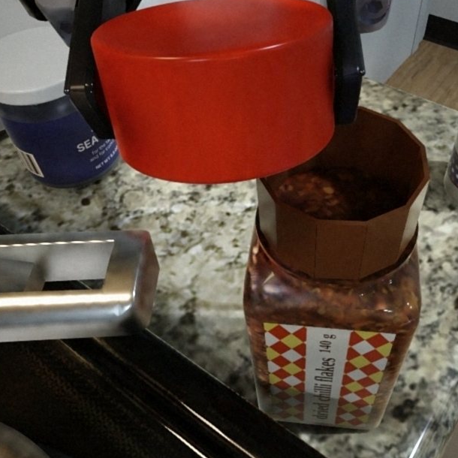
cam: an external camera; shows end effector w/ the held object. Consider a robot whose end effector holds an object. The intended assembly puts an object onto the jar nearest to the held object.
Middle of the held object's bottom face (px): (227, 134)
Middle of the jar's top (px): (341, 158)
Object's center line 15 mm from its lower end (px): (219, 77)
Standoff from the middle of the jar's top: 13.1 mm
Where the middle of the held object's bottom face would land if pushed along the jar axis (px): (232, 169)
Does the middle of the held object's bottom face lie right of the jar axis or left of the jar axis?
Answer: Left
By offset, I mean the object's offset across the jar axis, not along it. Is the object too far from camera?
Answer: No
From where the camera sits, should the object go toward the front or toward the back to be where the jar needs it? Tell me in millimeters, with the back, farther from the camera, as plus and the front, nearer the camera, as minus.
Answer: +3.4 mm
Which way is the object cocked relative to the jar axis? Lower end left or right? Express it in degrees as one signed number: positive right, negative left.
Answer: 2.4
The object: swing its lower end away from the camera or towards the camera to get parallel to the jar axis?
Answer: Away
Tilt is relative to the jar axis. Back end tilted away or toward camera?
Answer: away
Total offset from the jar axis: 30.9 mm
